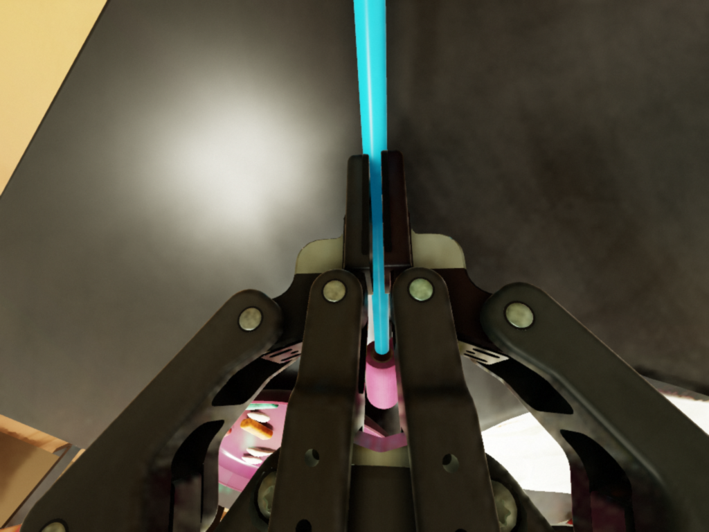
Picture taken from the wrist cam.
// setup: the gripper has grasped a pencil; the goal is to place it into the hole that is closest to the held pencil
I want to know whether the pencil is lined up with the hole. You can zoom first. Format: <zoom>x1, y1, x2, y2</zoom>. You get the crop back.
<zoom>340, 300, 440, 400</zoom>
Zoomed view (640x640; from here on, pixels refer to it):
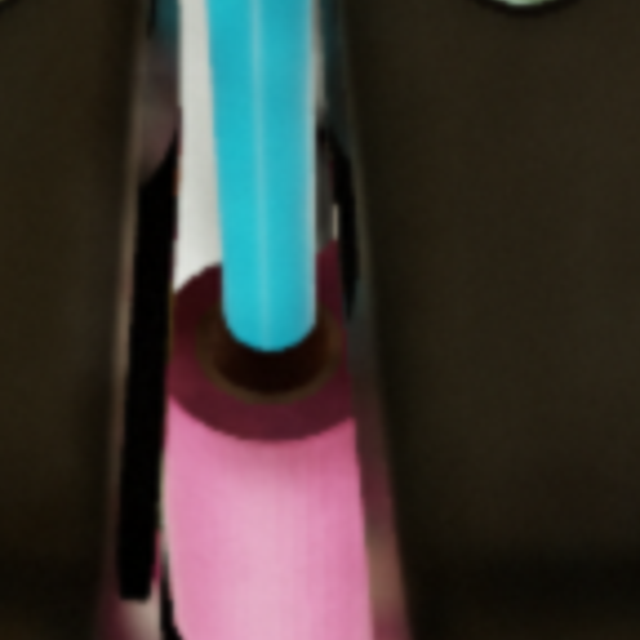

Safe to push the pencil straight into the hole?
Not yet. Swing the pencil's back end 5 degrees away from the camera, pivoting on its leading end. Then slide it straight in.
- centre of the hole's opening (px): [268, 342]
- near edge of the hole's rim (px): [270, 394]
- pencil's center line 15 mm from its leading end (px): [265, 192]
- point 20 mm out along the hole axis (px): [263, 166]
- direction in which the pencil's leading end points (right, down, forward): [0.08, 0.78, 0.62]

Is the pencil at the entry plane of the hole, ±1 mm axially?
no
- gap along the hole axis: 3.7 mm
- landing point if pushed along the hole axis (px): [270, 344]
